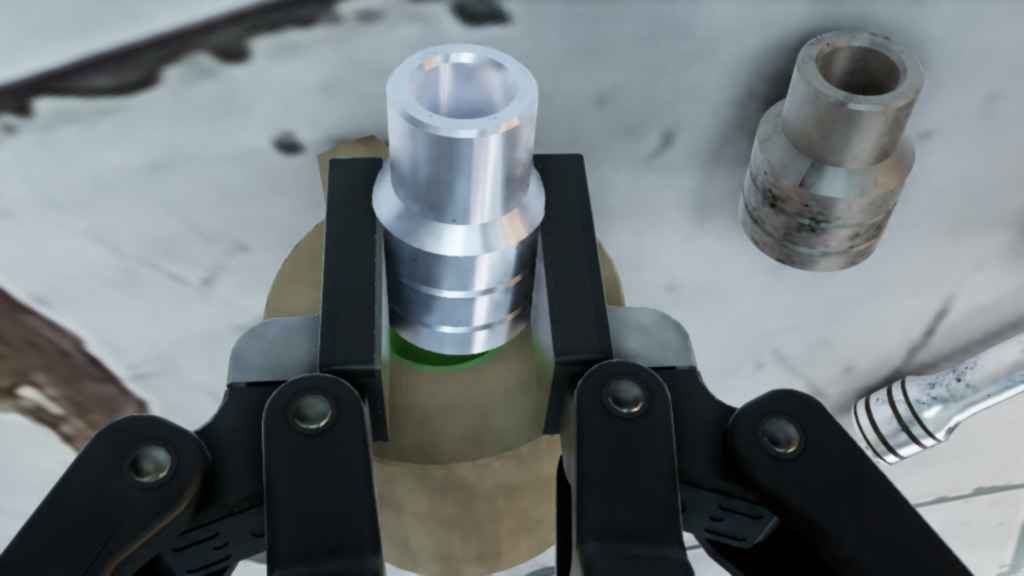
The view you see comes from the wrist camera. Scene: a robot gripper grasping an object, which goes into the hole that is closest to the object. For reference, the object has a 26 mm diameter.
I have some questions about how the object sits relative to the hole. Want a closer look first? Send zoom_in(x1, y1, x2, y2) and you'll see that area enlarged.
zoom_in(200, 0, 760, 560)
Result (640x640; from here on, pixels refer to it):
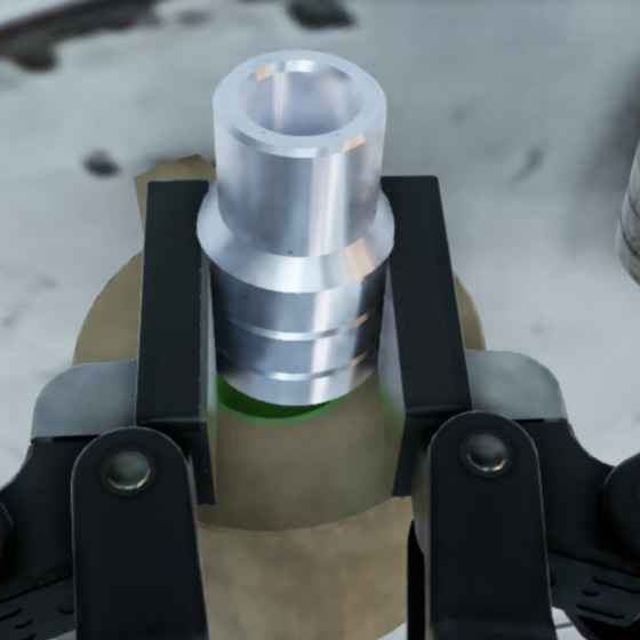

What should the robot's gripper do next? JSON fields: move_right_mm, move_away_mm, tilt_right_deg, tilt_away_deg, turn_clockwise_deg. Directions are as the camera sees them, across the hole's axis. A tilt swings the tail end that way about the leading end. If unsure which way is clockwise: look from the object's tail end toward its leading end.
{"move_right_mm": -2.5, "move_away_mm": 8.1, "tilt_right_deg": -5, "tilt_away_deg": -3, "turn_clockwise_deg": 0}

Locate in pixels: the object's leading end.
[294, 337]

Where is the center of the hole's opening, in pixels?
[278, 347]

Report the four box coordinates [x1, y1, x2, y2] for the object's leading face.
[204, 272, 384, 409]

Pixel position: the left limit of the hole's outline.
[194, 357]

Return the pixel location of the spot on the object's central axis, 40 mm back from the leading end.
[300, 112]

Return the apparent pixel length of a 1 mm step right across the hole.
6.3

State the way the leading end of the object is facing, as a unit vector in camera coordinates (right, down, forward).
[-0.06, 0.66, 0.75]

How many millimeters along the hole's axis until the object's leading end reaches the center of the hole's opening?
12.6 mm

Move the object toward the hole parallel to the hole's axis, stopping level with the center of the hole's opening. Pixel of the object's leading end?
[300, 386]
